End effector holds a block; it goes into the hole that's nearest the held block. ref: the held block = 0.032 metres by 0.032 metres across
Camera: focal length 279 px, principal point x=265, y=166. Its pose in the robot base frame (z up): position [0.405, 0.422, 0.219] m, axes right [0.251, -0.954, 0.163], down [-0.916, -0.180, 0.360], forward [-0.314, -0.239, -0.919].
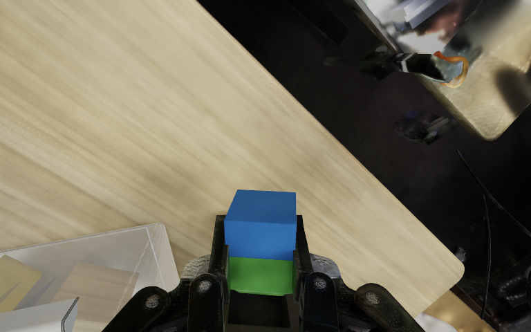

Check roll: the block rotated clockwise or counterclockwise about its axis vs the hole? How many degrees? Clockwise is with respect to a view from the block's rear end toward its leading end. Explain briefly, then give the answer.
Across its leading end, its midline runs from x=238, y=274 to x=287, y=277
Matched to the hole, that would run from x=238, y=276 to x=287, y=275
So it's rolled about 8° clockwise
Answer: 8 deg clockwise
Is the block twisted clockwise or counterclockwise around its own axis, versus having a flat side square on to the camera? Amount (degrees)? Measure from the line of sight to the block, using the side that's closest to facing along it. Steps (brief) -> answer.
Across its leading end, its midline runs from x=238, y=274 to x=287, y=277
Square to the camera, that would run from x=238, y=275 to x=287, y=275
So it's rolled about 6° clockwise
Answer: 6 deg clockwise
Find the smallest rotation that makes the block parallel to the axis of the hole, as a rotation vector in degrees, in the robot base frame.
[0, -1, -8]
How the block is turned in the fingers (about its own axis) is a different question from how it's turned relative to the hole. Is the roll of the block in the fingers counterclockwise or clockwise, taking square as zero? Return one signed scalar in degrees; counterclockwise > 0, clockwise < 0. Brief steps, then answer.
Across its leading end, its midline runs from x=238, y=274 to x=287, y=277
Square in the fingers, that would run from x=238, y=276 to x=287, y=275
So it's rolled about 7° clockwise
Answer: -7
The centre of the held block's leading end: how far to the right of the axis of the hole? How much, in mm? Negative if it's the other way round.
-0.1
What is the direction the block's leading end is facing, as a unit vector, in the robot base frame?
[-0.97, -0.25, 0.01]
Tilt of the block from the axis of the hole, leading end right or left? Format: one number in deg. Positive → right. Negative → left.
8
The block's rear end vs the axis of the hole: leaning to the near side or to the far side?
Near side
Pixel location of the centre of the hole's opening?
x=258, y=300
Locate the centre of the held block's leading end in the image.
x=263, y=275
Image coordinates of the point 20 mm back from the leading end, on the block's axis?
x=263, y=245
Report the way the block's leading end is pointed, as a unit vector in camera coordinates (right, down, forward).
[-0.01, 0.94, 0.35]
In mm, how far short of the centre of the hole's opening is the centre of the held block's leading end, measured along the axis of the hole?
17.7 mm
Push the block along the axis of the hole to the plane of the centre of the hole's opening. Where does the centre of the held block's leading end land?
x=258, y=300
